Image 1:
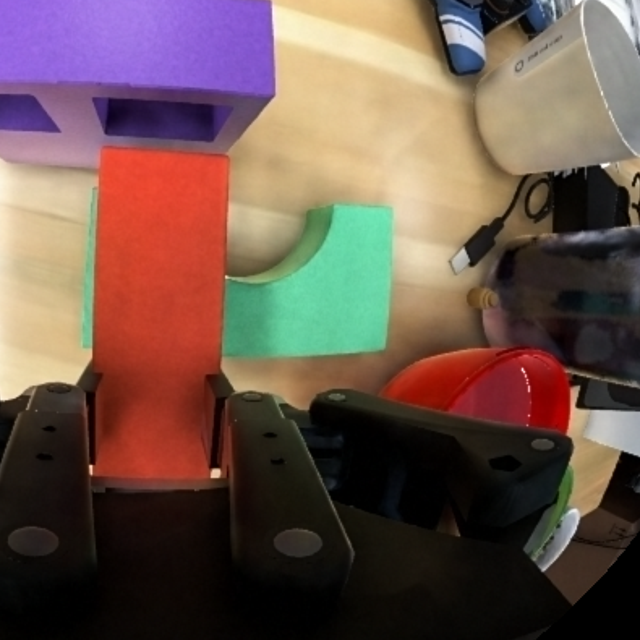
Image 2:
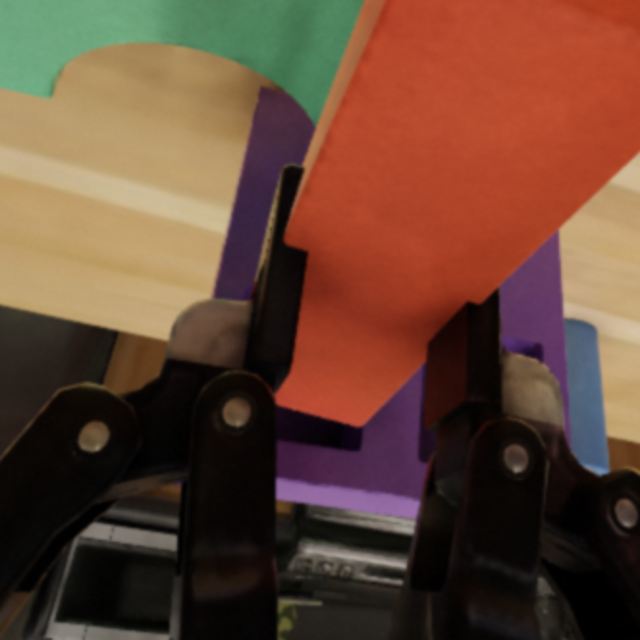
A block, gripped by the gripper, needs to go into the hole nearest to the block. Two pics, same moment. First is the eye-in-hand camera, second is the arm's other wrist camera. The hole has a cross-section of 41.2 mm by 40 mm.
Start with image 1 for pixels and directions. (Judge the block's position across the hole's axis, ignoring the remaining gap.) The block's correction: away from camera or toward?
Toward the camera.
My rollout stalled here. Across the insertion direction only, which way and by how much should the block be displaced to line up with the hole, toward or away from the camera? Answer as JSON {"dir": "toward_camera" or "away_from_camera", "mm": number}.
{"dir": "toward_camera", "mm": 3}
